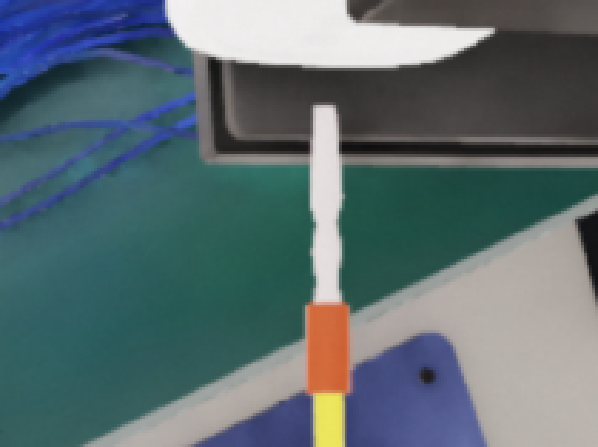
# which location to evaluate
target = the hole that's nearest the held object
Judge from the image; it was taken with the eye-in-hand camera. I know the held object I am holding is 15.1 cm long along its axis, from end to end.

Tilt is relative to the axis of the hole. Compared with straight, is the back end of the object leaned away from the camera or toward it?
Toward the camera

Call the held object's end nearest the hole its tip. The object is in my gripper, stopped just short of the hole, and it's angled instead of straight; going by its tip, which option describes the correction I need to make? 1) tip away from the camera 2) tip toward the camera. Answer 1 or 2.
2
